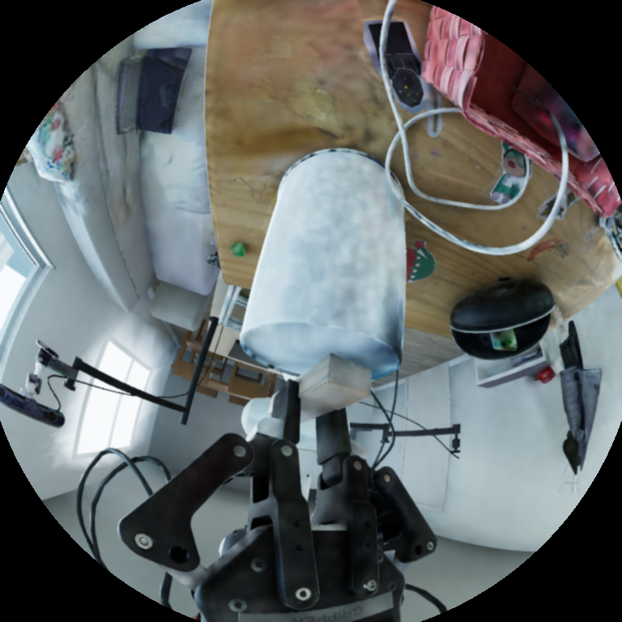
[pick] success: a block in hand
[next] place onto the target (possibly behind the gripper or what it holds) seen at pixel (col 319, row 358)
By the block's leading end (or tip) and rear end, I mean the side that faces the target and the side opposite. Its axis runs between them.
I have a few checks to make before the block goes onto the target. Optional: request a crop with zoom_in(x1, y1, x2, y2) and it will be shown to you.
zoom_in(190, 220, 480, 510)
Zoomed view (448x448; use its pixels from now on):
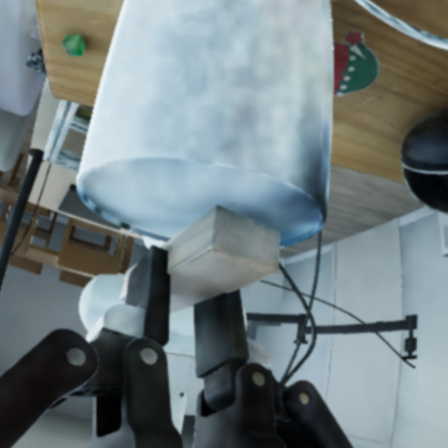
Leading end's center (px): (189, 255)
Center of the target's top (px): (199, 213)
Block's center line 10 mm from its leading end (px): (185, 279)
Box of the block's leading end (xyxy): [126, 202, 280, 286]
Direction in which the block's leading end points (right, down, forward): [0.16, -0.71, 0.68]
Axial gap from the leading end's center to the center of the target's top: 9.5 mm
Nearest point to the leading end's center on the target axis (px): (195, 240)
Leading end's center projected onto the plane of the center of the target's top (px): (193, 232)

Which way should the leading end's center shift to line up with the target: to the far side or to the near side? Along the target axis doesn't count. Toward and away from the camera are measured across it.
Near side

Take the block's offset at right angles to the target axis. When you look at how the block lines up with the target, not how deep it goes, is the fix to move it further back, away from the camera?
No

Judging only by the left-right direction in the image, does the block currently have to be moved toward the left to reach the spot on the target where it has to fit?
No

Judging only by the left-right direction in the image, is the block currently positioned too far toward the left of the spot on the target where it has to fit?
Yes

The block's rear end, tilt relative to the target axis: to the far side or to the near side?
Near side

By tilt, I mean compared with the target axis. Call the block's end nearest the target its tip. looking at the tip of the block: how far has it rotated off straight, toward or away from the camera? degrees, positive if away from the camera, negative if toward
+12°
